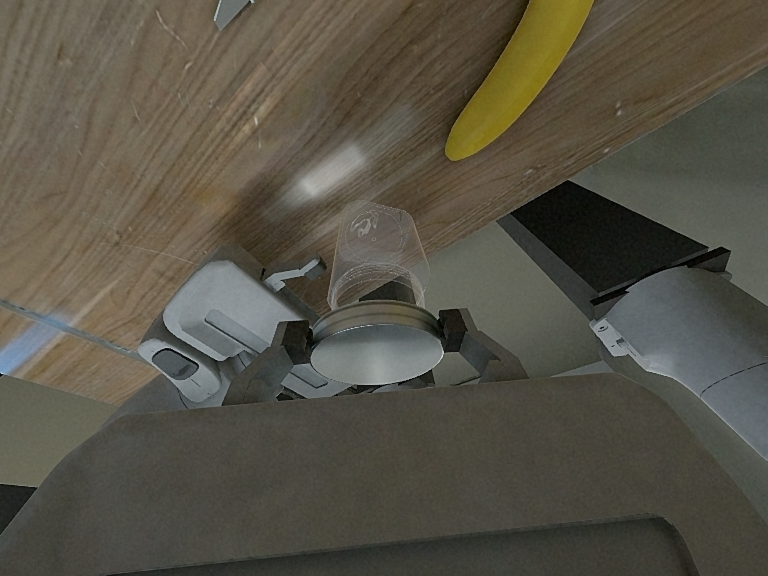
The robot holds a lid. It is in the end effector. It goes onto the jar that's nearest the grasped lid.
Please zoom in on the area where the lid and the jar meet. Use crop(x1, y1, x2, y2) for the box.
crop(230, 180, 460, 410)
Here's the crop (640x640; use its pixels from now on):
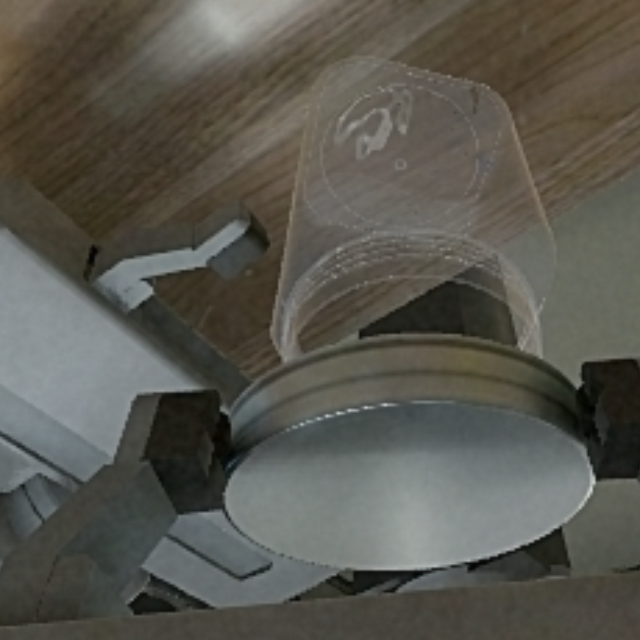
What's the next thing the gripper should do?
Tilt the lid's rear end 8° towards the camera, pivoting on its leading end. Shift the lid 2.9 mm right and 16.5 mm away from the camera. Then push it straight on.
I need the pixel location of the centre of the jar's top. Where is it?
(414, 376)
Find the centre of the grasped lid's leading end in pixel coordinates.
(407, 443)
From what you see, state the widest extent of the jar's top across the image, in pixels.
262 px
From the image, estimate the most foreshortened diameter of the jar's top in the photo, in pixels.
180 px
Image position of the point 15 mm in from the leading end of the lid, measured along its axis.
(410, 503)
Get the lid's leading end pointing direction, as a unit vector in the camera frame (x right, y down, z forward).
[-0.07, -0.75, 0.66]
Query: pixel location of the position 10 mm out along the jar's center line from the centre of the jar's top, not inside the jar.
(416, 402)
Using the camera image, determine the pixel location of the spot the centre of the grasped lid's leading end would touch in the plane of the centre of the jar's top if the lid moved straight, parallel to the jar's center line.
(402, 336)
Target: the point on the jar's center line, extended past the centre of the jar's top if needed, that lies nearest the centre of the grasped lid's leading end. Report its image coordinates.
(421, 483)
